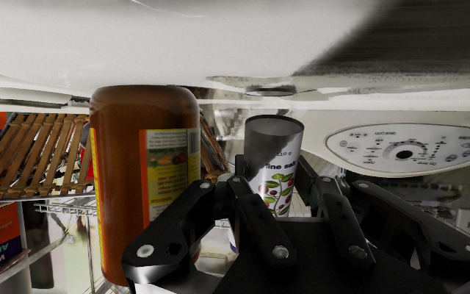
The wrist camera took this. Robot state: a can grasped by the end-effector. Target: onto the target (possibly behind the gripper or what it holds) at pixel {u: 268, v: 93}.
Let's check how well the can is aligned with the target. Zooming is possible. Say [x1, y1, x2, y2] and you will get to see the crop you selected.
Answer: [140, 10, 390, 260]
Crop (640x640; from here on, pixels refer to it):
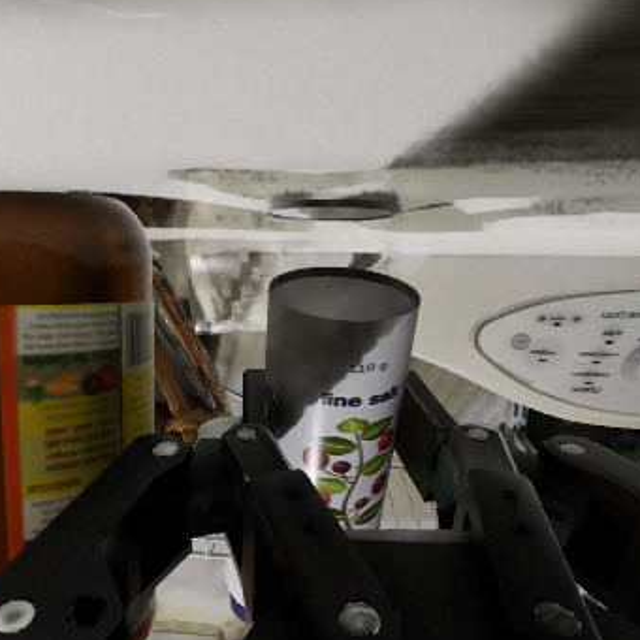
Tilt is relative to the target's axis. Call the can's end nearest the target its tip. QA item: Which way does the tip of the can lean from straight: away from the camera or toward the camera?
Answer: The tip leans 19° toward the camera.
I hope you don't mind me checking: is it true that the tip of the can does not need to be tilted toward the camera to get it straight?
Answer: Yes
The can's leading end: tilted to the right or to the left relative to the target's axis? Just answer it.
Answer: right
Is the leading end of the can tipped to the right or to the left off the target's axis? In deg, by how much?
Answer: right, 3°
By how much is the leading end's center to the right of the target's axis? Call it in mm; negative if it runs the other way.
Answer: 5
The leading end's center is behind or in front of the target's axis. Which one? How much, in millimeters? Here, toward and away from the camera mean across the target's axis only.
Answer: Hard to tell from this view: somewhere between 21 mm in front and 0 mm. A closer look or another angle would help.
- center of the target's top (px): (329, 213)
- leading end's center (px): (343, 290)
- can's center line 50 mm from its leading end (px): (326, 441)
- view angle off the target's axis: 84°
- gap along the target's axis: 22 mm
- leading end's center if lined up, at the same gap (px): (326, 289)
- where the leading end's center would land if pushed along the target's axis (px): (347, 208)
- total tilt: 19°
